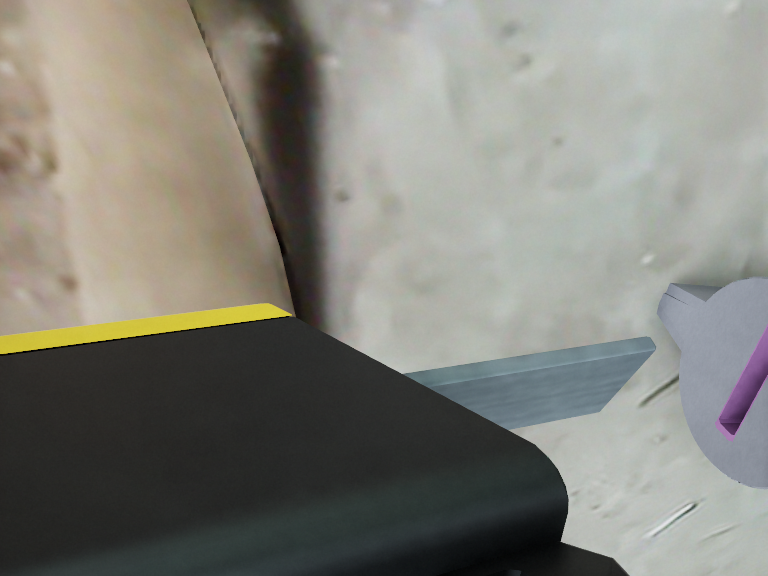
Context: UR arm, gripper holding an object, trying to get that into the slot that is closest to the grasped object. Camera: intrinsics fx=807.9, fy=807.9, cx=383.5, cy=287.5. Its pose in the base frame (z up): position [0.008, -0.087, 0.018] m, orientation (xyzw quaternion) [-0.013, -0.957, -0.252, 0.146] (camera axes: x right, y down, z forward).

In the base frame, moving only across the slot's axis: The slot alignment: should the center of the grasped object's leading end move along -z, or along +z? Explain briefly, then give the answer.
Move down in the image ≈ 0.5 mm, along [0.15, 0.82, 0.55]
Move farther from the camera ≈ 2.6 mm, along [0.10, 0.54, -0.83]
z: 0.5 × 0.55 + 2.6 × -0.83 = -1.9 mm
Answer: -z
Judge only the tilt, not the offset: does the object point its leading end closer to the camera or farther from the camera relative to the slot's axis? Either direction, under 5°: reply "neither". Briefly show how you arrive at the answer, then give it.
Leading end at (624, 375)
30 mm back along its center line: (494, 398)
If it were straight, that would be at (490, 372)
The difference has a component of 2.8 px closer to the camera
At about 2.63 px/mm, that's 2.8 / 2.63 = 1.1 mm
Its tail end leans asin(1.1 / 30) = 2° that way, so its leading end points farther from the camera
Answer: neither
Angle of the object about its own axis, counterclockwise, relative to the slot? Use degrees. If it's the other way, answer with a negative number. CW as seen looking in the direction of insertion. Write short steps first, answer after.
Across its leading end, its midline runs from (620, 368) to (628, 382)
Matched to the slot, that would run from (619, 370) to (629, 380)
So it's rolled about 21° clockwise
Answer: -21
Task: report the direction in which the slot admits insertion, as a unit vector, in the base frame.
[-0.98, 0.18, 0.00]
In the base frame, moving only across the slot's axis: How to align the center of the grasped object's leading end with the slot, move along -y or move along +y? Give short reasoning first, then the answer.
Move down in the image ≈ 0.5 mm, along [0.15, 0.82, 0.55]
Move farther from the camera ≈ 2.6 mm, along [0.10, 0.54, -0.83]
y: 0.5 × 0.82 + 2.6 × 0.54 = 1.8 mm
Answer: +y
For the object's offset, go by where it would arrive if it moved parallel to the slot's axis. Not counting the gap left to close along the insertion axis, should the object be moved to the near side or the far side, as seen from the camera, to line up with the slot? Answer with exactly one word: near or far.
far
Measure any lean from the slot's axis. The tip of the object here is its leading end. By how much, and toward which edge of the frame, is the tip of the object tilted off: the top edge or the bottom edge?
9° toward the top edge
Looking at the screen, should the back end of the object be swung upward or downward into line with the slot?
upward
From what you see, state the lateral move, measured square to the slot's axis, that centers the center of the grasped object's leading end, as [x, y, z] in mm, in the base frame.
[0.3, 1.8, -1.9]
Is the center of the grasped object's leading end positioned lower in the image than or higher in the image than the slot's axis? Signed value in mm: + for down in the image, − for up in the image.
-0.5
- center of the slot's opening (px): (751, 381)
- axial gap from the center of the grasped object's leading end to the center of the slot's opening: 35.3 mm
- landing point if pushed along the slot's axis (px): (760, 379)
